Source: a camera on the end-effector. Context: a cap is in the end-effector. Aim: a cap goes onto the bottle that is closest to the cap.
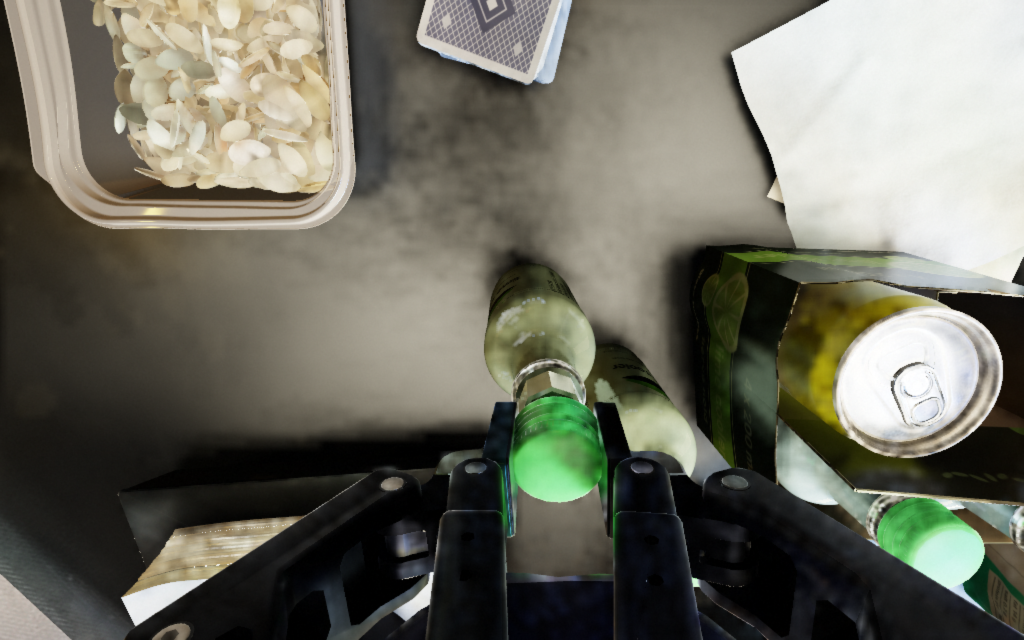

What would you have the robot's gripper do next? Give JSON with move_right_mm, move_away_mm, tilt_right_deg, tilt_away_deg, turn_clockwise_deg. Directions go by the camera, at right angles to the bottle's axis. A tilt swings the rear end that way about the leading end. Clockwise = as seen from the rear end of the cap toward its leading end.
{"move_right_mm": -0.1, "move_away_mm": -0.6, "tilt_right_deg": 6, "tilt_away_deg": -9, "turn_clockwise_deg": 0}
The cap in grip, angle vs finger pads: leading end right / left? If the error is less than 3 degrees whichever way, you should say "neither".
neither
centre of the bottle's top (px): (553,417)
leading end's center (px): (555,430)
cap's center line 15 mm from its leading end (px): (556,463)
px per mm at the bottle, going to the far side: 3.0
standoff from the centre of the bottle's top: 7.1 mm
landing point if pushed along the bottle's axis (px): (553,419)
